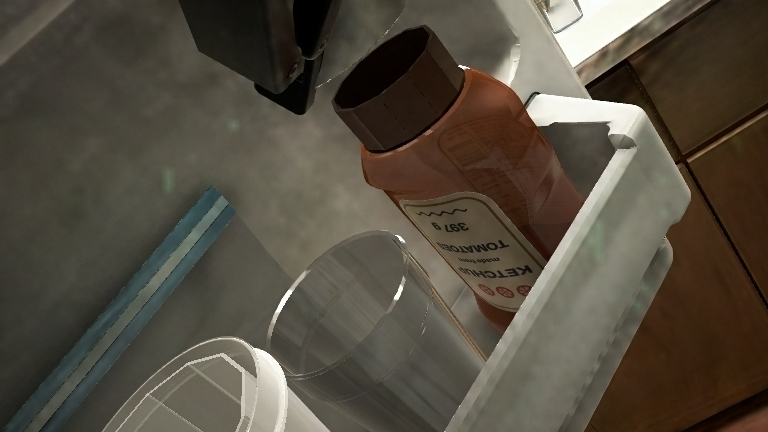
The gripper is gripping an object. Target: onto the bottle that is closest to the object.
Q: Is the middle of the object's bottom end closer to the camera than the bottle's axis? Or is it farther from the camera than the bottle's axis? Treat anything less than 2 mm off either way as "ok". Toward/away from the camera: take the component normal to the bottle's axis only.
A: ok
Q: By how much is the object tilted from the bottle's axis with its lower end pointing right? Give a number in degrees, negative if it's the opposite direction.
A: 0
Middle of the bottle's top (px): [380, 67]
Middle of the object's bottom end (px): [348, 42]
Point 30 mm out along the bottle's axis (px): [329, 3]
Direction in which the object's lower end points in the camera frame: [0.60, 0.66, 0.45]
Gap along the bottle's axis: 1.5 cm
